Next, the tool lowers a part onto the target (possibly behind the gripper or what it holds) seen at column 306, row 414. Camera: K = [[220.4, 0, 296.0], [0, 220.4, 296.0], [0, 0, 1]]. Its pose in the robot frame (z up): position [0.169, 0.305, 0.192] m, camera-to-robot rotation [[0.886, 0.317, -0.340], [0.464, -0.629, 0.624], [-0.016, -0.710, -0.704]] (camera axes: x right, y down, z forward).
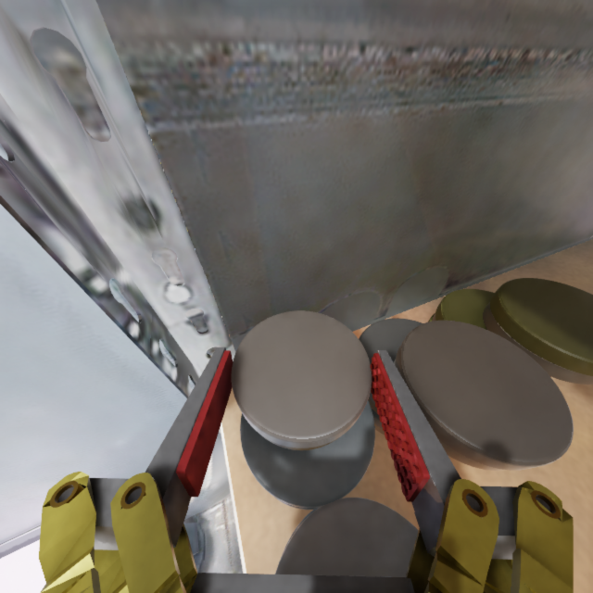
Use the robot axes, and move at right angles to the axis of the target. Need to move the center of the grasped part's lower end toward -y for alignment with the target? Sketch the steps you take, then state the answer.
Move to the right ≈ 4.3 mm, along [0.90, 0.43, 0.00]
Move further from the camera ≈ -19.7 mm, along [-0.43, 0.90, 0.00]
y: 4.3 × 0.43 + -19.7 × 0.9 = -15.9 mm
=> Yes
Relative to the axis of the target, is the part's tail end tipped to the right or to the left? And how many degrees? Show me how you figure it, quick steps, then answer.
Bottom at [300, 380]
20 mm back along its center line: [301, 365]
If it were straight, that would be at [300, 365]
The difference has a component of 0.6 px to the right
At about 1.71 px/mm, that's 0.6 / 1.71 = 0.4 mm
Its tail end leans asin(0.4 / 20) = 1° that way, so its bottom points to the left
=> 1° right
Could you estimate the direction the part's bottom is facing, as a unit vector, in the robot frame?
[-0.01, -0.01, -1.00]
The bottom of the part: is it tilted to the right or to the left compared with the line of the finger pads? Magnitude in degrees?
0°
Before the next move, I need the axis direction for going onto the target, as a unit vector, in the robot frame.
[0.00, 0.00, -1.00]
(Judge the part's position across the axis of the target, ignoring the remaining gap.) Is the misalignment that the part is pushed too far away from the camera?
Yes
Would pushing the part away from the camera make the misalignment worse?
Yes
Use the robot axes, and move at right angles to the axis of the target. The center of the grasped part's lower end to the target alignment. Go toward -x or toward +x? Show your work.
Move to the right ≈ 4.3 mm, along [0.90, 0.43, 0.00]
Move further from the camera ≈ -19.7 mm, along [-0.43, 0.90, 0.00]
x: 4.3 × 0.9 + -19.7 × -0.43 = 12.3 mm
=> +x
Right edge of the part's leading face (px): [359, 382]
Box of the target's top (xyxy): [240, 356, 374, 504]
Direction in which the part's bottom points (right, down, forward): [0.00, 0.71, 0.70]
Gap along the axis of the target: 2.2 mm
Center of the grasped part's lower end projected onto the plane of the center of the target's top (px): [300, 381]
